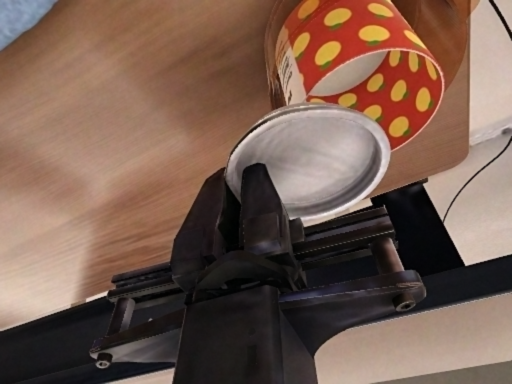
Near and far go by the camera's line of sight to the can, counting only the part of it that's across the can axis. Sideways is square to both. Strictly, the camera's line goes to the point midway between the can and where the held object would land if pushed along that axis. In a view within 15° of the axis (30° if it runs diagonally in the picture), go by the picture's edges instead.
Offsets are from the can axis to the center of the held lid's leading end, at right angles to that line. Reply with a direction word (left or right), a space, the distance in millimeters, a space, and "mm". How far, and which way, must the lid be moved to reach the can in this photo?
right 30.1 mm
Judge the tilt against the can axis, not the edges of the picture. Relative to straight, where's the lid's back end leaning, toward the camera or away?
It's leaning toward the camera.
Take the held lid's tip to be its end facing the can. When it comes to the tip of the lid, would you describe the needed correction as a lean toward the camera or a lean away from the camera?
Toward
